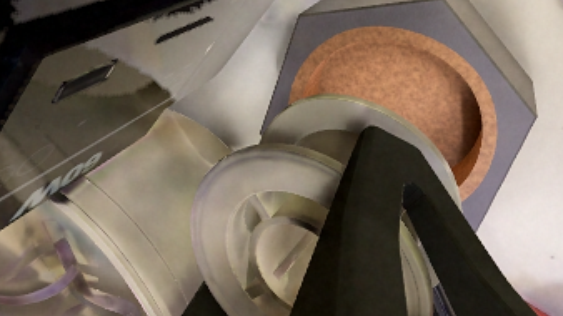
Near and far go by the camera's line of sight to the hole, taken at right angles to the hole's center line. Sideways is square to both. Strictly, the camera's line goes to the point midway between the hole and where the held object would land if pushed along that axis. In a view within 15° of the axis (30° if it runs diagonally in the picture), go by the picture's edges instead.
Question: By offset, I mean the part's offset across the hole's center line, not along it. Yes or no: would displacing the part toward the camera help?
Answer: Yes
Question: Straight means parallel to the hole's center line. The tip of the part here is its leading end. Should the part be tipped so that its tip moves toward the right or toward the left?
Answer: Its tip should move toward the left.
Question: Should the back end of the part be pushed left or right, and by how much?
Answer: Right, 9.2°
